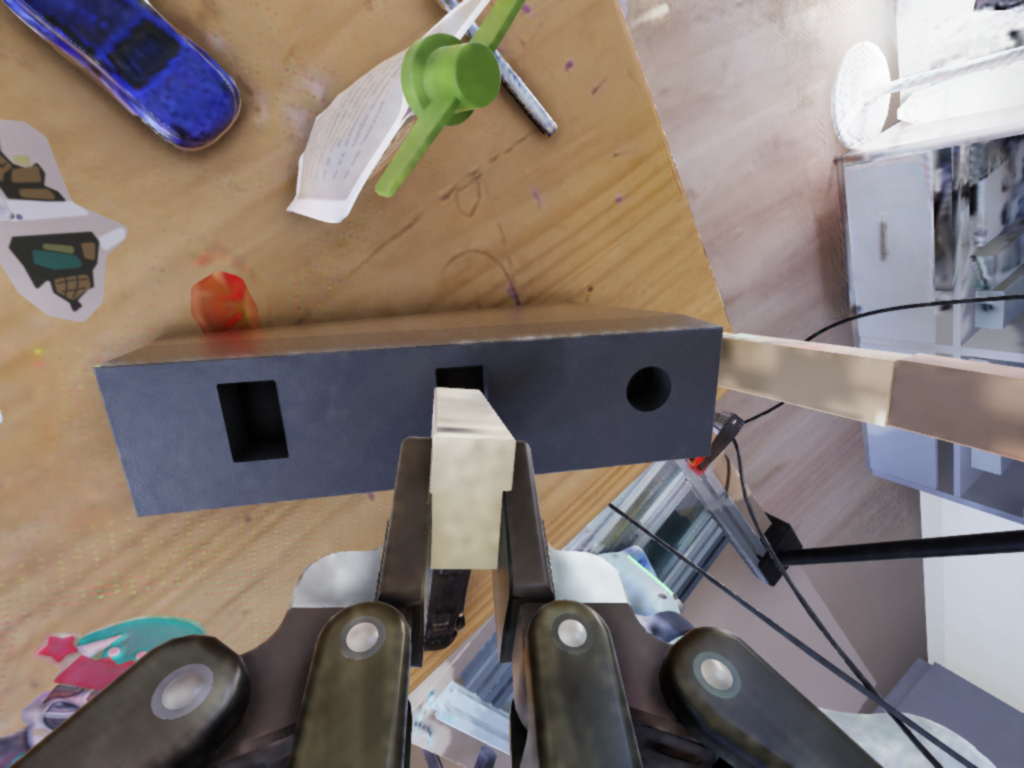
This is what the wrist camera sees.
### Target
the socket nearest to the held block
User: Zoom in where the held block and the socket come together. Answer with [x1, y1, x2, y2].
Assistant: [210, 280, 660, 730]
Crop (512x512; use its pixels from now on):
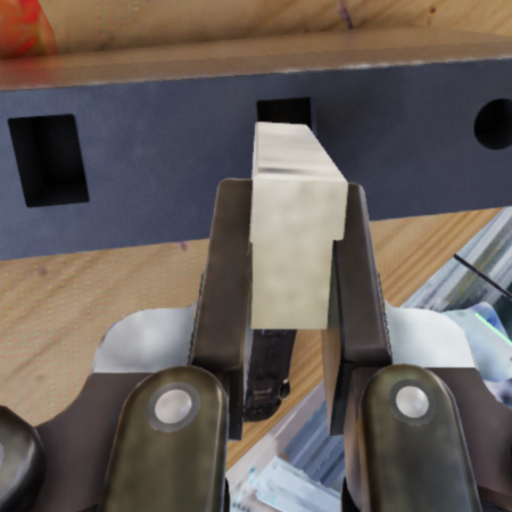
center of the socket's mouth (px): (288, 141)
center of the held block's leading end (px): (278, 165)
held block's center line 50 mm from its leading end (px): (288, 215)
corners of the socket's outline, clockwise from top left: (256, 100), (315, 96), (318, 180), (262, 185)
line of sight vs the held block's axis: 12 deg
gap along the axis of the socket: 11 mm
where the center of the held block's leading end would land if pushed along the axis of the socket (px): (276, 152)
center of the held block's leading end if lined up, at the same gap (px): (291, 154)
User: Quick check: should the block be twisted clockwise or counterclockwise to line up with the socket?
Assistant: counterclockwise
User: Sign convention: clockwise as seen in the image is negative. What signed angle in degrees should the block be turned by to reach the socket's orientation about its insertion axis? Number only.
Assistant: 8
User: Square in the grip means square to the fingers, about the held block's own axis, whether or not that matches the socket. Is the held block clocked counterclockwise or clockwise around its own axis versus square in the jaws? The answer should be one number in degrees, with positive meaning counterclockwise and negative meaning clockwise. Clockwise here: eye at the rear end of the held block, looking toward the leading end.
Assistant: -1
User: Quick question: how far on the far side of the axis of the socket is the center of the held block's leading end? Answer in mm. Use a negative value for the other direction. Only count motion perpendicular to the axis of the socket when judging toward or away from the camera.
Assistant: 3
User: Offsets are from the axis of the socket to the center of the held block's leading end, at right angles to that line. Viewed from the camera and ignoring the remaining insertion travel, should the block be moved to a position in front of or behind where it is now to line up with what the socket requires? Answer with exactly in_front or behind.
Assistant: in_front
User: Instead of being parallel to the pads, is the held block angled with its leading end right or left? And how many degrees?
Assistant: left, 2 deg
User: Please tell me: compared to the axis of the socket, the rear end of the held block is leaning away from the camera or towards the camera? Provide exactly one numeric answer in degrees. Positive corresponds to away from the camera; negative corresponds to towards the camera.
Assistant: -10
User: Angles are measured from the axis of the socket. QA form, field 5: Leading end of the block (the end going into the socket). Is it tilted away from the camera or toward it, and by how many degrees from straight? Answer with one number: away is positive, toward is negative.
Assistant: 10°
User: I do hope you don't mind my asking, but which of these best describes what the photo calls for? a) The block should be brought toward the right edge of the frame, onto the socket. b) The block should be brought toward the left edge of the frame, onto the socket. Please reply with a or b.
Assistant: a
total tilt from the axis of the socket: 10 deg
